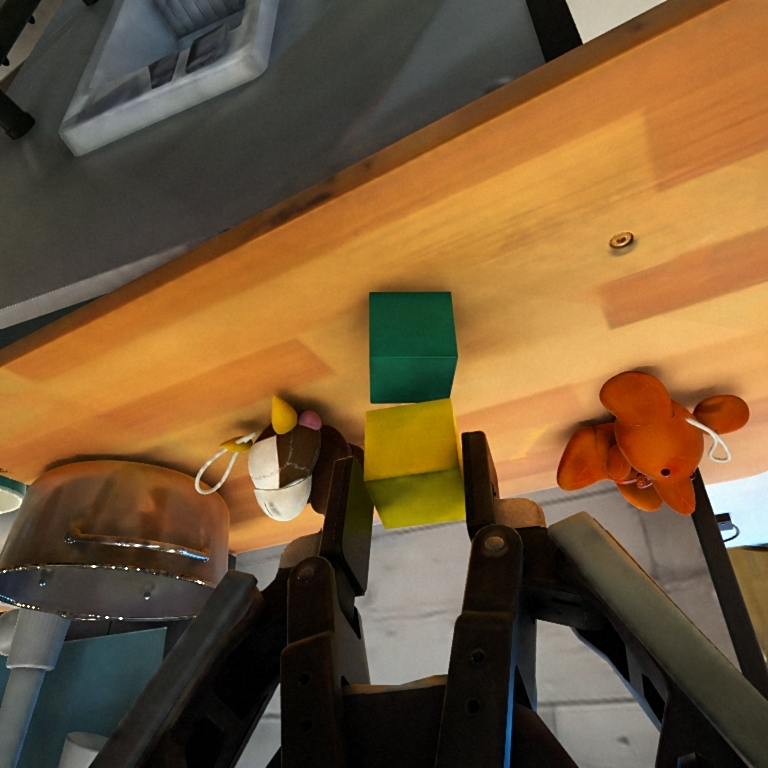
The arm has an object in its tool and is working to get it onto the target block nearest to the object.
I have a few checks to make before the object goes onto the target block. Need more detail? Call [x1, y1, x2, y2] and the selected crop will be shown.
[290, 300, 520, 530]
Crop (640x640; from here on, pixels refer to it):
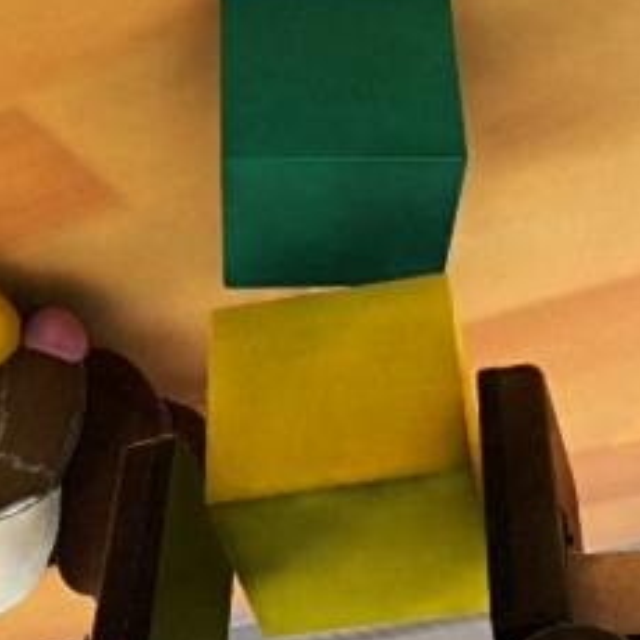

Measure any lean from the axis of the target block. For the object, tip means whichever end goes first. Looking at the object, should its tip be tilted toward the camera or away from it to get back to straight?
toward

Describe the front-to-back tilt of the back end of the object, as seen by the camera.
Leaning toward the camera

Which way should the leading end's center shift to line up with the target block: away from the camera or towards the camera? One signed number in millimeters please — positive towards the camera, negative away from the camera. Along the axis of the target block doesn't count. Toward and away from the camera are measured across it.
+11.4

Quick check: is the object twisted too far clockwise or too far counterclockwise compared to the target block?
counterclockwise

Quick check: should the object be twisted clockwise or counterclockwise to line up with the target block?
clockwise

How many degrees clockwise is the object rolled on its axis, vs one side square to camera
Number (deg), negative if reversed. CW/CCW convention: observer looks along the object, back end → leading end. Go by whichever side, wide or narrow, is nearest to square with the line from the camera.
-8.4

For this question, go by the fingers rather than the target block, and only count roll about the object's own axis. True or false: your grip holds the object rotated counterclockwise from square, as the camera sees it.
False

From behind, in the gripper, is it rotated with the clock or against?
with
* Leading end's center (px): [348, 365]
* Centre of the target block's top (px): [338, 229]
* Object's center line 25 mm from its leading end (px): [358, 531]
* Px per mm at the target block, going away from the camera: 4.4
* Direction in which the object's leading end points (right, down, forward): [-0.01, -0.71, 0.71]
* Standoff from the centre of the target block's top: 13.1 mm
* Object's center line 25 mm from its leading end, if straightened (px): [358, 553]
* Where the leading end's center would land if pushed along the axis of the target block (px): [344, 276]
